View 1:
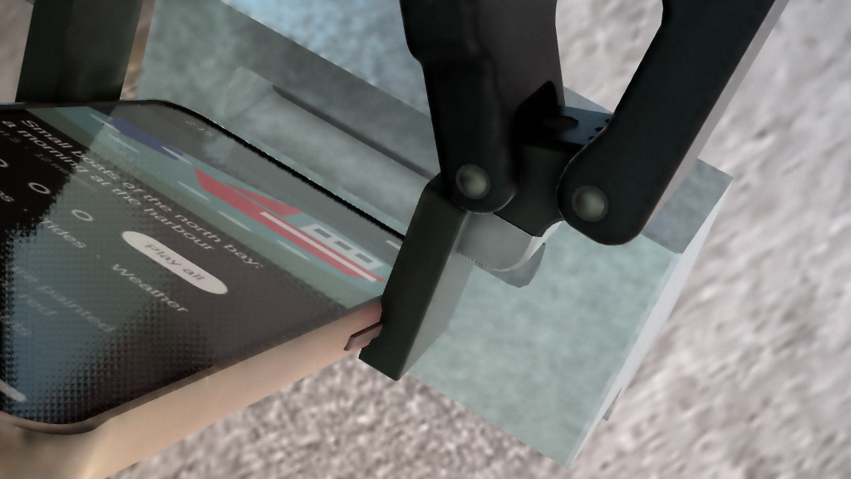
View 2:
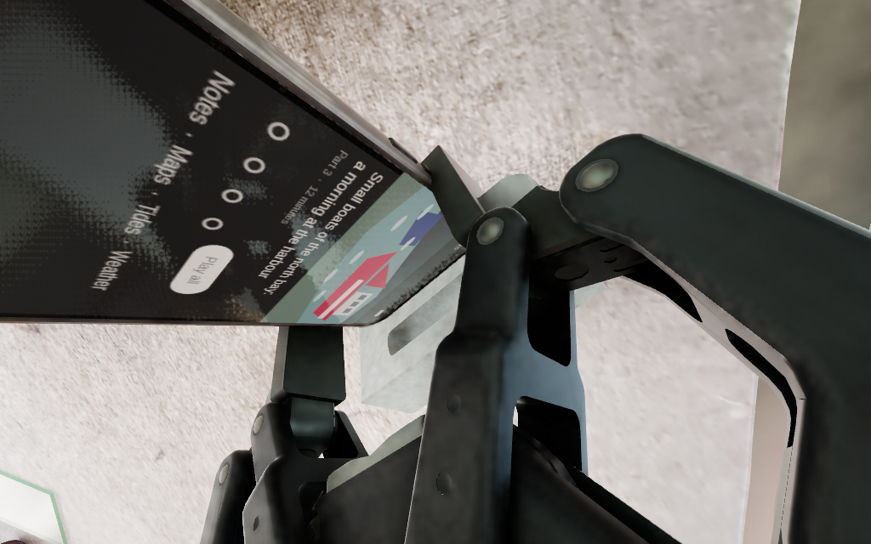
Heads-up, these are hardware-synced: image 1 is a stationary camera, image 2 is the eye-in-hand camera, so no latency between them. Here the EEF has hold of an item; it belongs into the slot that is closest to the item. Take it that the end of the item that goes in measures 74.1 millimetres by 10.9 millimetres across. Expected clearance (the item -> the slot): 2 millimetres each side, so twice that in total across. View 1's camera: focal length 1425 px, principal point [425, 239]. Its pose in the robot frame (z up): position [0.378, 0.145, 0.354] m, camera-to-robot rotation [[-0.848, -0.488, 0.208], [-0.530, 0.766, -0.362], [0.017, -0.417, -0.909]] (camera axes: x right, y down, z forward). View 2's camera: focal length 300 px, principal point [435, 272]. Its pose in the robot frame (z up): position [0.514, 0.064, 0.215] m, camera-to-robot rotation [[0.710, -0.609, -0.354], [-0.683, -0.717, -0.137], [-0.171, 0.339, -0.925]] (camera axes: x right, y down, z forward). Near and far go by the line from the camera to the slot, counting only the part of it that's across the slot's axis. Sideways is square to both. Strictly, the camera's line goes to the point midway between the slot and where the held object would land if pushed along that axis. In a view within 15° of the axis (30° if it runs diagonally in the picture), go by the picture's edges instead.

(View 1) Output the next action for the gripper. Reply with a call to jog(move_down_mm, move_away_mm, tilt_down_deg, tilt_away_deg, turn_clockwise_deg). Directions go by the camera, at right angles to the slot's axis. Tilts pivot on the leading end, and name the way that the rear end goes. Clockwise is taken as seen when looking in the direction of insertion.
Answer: jog(5.9, -5.4, 10, 20, 0)
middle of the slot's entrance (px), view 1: [378, 176]
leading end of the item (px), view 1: [305, 200]
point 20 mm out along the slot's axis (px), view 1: [331, 217]
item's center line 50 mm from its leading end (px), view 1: [189, 225]
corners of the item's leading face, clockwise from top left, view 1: [194, 107], [442, 255], [420, 297], [175, 148]
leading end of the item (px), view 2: [427, 275]
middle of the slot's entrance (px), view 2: [440, 303]
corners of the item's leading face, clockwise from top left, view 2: [377, 305], [474, 222], [486, 239], [385, 322]
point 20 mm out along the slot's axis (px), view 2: [410, 286]
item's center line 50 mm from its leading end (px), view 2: [336, 250]
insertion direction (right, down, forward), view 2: [0.67, 0.44, 0.60]
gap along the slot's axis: 17 mm
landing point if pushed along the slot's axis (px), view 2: [451, 290]
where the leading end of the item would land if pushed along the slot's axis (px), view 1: [345, 167]
